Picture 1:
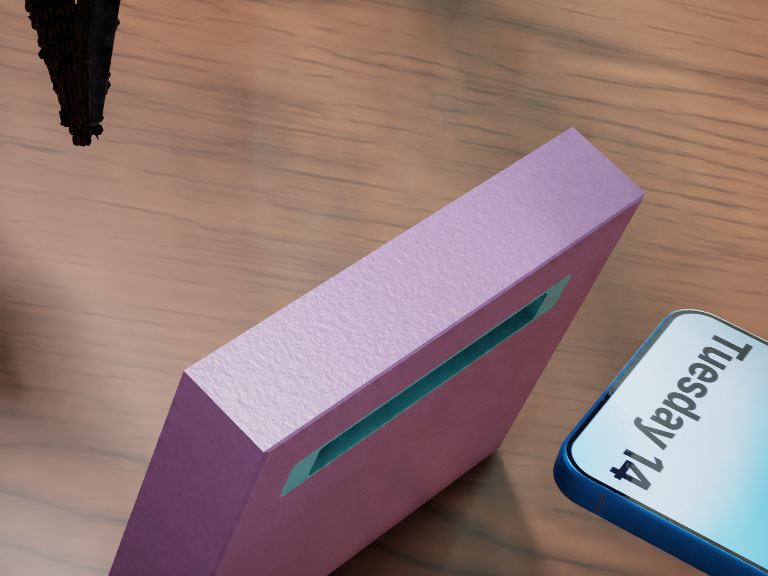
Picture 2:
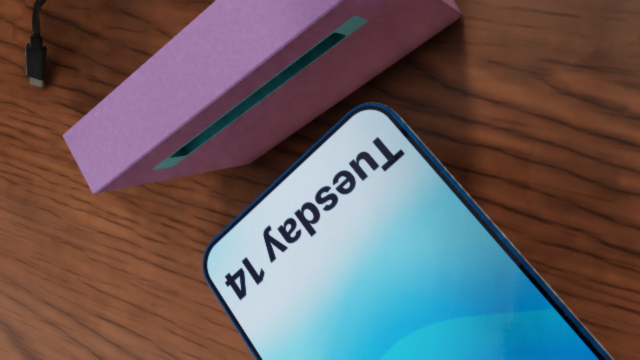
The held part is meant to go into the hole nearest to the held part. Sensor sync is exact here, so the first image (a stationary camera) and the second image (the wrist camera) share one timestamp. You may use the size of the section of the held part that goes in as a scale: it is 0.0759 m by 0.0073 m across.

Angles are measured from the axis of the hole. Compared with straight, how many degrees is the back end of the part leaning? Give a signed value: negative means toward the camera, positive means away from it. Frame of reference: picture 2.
-15°

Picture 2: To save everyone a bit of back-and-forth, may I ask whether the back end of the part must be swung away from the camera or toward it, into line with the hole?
Away

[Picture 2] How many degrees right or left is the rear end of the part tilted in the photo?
7° right.

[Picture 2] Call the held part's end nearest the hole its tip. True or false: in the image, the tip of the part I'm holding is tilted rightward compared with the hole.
False

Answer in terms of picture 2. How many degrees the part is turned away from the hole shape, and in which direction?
9° clockwise

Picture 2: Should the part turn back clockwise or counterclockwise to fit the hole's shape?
counterclockwise

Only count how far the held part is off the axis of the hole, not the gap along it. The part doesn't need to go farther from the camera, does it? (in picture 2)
Yes, it does.

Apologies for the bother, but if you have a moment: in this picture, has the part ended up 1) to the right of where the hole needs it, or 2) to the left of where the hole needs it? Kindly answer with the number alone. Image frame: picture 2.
2

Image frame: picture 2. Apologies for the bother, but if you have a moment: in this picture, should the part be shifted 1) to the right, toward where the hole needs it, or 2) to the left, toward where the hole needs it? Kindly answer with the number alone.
1
